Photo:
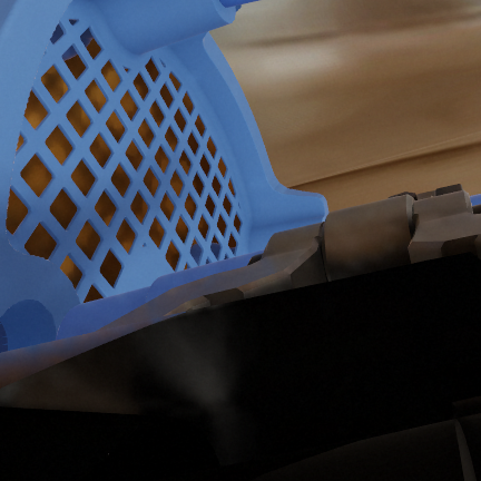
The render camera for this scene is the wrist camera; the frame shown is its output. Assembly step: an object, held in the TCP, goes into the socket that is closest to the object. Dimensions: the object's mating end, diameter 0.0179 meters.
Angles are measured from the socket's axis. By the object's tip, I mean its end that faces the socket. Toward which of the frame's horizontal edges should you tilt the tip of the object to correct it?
Toward the top edge
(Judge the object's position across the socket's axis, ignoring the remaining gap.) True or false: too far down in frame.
True
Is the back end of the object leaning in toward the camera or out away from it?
away
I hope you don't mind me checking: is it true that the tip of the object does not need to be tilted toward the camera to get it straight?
Yes
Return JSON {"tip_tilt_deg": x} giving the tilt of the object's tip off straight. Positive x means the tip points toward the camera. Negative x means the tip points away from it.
{"tip_tilt_deg": 2}
